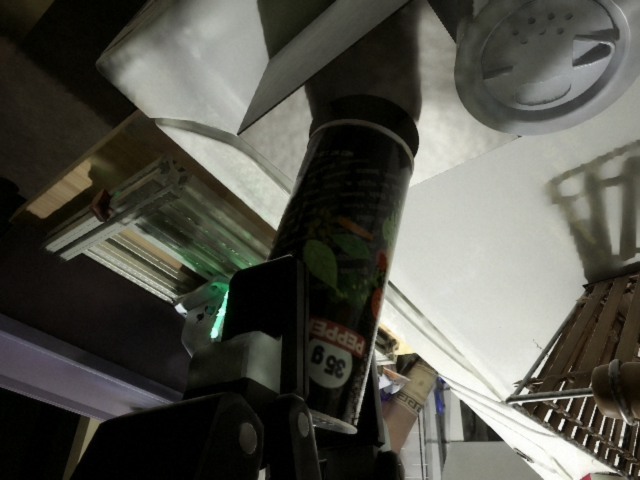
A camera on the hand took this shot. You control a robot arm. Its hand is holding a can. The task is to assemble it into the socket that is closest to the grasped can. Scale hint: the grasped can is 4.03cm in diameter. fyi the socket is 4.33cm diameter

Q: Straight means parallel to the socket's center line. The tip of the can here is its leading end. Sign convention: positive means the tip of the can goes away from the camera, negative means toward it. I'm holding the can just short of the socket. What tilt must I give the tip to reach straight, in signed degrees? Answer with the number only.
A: 9
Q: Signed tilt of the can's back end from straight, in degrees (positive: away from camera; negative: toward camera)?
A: +9°
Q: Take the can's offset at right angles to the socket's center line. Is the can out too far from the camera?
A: No
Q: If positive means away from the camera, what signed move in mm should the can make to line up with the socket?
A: +2.5 mm
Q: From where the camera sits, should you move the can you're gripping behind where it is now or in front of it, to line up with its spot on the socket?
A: Behind
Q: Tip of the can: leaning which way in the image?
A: Right
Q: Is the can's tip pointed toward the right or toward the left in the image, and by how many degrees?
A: Toward the right, 5°
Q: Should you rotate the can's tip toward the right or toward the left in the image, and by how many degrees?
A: Toward the left, 5°
